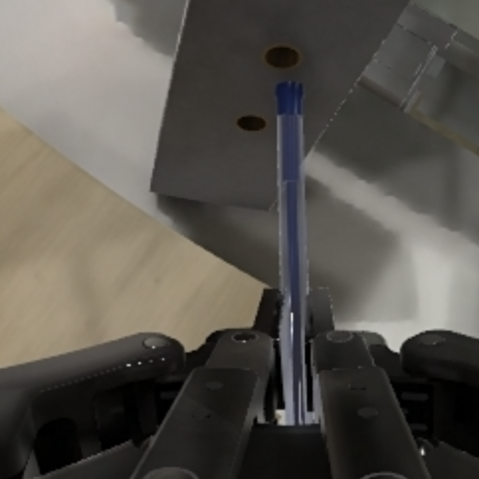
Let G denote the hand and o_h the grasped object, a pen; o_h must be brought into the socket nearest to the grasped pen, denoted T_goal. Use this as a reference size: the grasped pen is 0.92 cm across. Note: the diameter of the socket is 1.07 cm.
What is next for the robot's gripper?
Tilt the pen's back end 16 degrees closer to the camera, pivoting on its leading end. Shift the pen 0.0024 m left and 0.0071 m closer to the camera. Then guide it straight in.

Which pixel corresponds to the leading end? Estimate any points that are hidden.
x=289, y=86

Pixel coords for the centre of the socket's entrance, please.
x=282, y=57

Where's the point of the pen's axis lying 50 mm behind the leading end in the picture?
x=293, y=250

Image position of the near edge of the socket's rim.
x=282, y=46

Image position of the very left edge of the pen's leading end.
x=274, y=86

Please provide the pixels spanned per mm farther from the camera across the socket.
2.1

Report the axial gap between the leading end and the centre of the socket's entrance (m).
0.0057 m

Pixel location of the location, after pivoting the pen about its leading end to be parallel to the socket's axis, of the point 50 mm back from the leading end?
x=287, y=240

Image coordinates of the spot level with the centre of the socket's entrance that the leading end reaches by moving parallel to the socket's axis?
x=289, y=72
